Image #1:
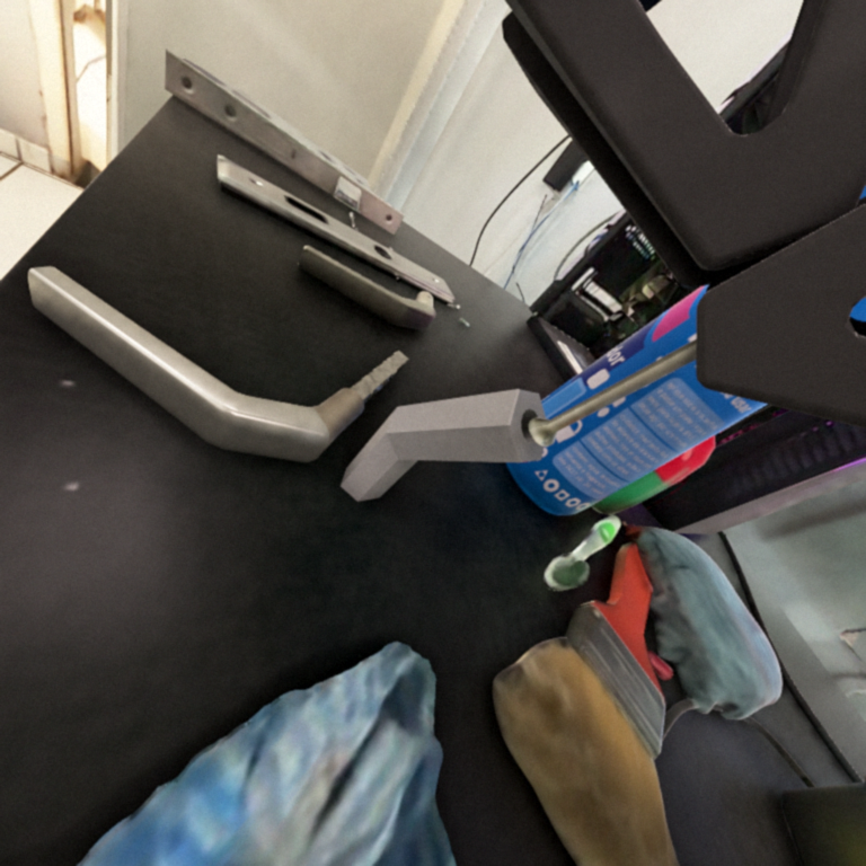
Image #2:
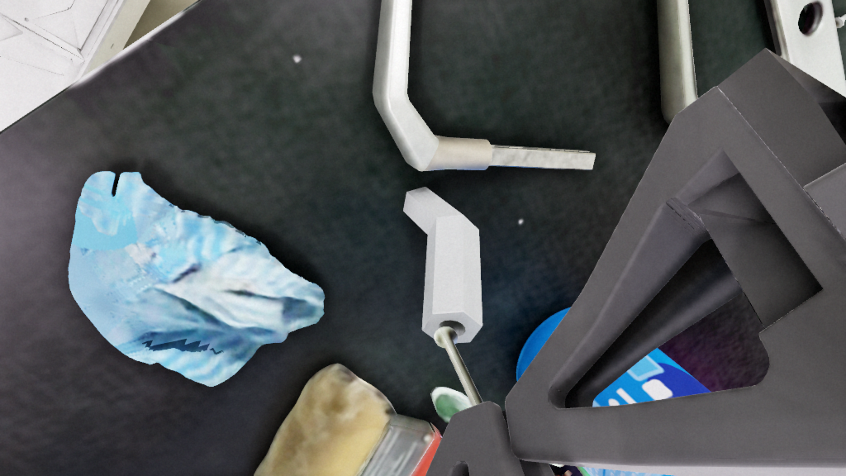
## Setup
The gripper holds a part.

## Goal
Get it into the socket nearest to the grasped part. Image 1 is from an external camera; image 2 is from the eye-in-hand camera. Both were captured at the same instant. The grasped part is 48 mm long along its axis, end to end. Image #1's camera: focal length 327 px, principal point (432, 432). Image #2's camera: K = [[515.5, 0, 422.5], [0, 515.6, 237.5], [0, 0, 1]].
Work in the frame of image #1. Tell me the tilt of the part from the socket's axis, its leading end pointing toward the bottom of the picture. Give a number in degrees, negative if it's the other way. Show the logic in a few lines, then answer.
Leading end at (538, 433)
30 mm back along its center line: (685, 356)
If it were straight, that would be at (709, 426)
The difference has a component of 71.5 px toward the top of the picture
At about 5.94 px/mm, that's 71.5 / 5.94 = 12.0 mm
Its rear end leans asin(12.0 / 30) = 24° that way, so its leading end points toward the bottom of the picture
=> 24
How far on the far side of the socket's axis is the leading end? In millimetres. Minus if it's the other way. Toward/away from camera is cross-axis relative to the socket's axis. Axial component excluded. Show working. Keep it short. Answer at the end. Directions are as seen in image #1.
Image #1: leading end at (538, 433), socket at (530, 426)
Image #2: leading end at (445, 335), socket at (451, 328)
Let g be the gap along the axis, d the offset away from image #1's camera, and s the offset downward in image #1
s ≈ 1.8 mm
In image #1 it looks 1.6 mm out along the axis: 0.89 g + 0.45 d - 0.01 s = 1.6
In image #2 it looks -2.1 mm across the axis (right is positive): 0.66 d - 0.75 s = -2.1
Solving: g = 2.4 mm, d = -1.1 mm
=> -1.1
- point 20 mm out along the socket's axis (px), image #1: (626, 420)
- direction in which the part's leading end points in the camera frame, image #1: [-0.62, 0.44, 0.65]
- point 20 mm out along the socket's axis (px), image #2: (451, 386)
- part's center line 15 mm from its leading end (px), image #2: (458, 367)
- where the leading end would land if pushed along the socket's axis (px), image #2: (445, 329)
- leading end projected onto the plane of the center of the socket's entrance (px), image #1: (529, 433)
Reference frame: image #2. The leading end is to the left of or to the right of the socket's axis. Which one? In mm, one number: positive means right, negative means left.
-2.1
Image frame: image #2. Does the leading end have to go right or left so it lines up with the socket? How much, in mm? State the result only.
2.1 mm right
